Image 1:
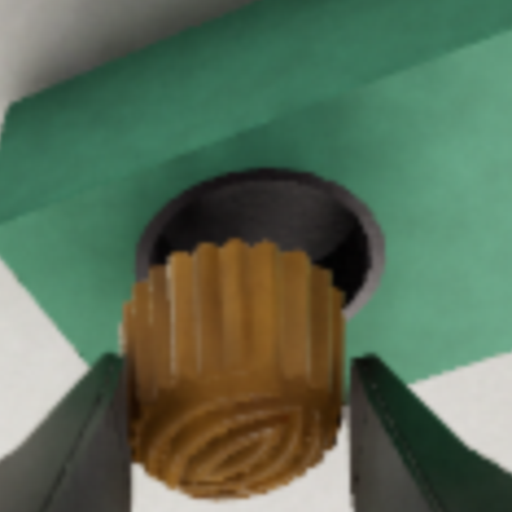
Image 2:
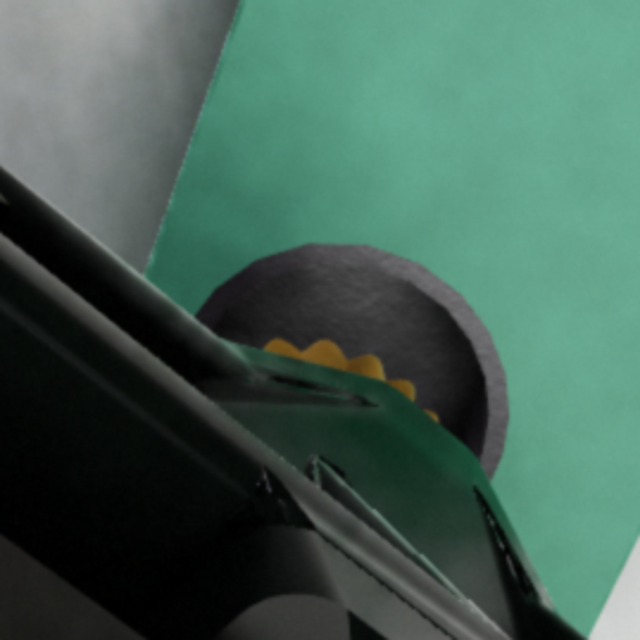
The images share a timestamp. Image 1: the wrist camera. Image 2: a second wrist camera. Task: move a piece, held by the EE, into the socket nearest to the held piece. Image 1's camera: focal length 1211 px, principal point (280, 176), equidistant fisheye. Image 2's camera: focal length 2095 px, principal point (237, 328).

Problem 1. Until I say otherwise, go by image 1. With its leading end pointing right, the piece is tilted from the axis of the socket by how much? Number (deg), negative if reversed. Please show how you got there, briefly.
Leading end at (232, 319)
20 mm back along its center line: (234, 443)
If it were straight, that would be at (230, 442)
The difference has a component of 3.6 px right
At about 8.49 px/mm, that's 3.6 / 8.49 = 0.4 mm
Its tail end leans asin(0.4 / 20) = 1° that way, so its leading end points left
So: -1
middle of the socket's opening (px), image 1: (259, 266)
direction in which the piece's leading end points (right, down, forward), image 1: [-0.04, -0.64, 0.77]
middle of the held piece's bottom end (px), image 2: (303, 482)
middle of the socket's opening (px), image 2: (337, 410)
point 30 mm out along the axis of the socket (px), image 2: (318, 573)
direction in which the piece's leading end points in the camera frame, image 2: [0.08, -0.41, 0.91]
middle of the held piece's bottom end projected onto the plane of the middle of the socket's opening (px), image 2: (310, 432)
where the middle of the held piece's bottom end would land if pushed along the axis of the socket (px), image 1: (232, 266)
